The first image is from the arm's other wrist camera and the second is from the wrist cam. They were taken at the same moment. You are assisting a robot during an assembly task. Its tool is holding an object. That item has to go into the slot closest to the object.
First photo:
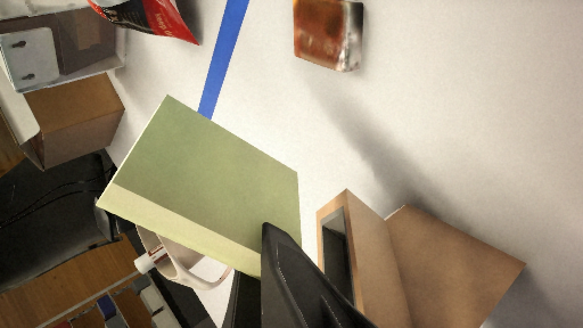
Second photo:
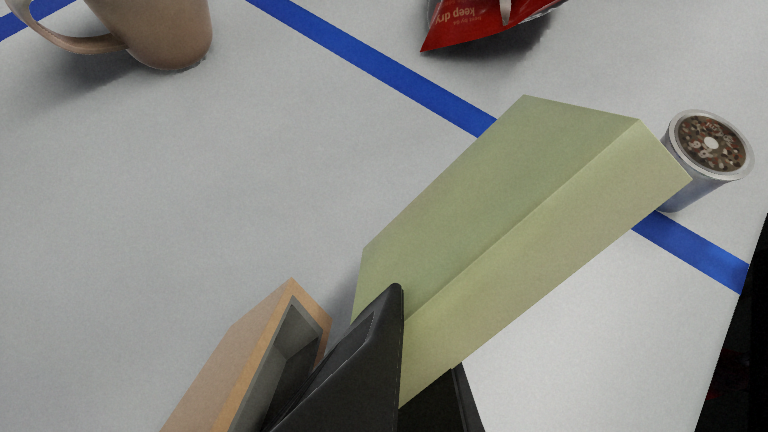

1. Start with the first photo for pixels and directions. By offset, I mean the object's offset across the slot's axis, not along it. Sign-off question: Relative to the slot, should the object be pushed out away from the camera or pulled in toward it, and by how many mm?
In toward the camera, 3.3 mm
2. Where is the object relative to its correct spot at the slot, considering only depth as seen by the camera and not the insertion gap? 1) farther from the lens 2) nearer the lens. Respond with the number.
1
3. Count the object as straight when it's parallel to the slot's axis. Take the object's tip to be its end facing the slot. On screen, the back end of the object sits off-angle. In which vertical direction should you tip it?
Up
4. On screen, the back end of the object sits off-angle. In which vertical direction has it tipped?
Down
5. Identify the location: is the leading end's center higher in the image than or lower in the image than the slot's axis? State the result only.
Higher
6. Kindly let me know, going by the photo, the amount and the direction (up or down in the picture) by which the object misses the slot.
Up, 4.3 mm
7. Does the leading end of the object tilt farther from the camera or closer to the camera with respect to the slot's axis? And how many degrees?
0°
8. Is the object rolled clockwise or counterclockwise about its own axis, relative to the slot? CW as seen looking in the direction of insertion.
Counterclockwise
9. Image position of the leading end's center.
(290, 222)
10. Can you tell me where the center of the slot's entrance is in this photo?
(336, 267)
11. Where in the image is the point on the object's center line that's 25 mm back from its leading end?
(248, 197)
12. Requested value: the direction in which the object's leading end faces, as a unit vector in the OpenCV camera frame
[0.77, 0.53, 0.36]
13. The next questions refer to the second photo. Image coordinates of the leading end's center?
(371, 313)
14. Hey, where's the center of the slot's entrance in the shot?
(282, 380)
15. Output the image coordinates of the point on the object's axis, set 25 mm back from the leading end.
(433, 260)
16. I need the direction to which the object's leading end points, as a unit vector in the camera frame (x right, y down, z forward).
[-0.72, 0.65, 0.24]
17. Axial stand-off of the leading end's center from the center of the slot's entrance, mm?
33.3 mm
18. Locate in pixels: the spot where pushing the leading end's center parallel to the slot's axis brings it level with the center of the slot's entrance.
(290, 374)
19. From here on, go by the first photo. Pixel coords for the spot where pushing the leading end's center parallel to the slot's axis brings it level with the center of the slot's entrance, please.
(338, 258)
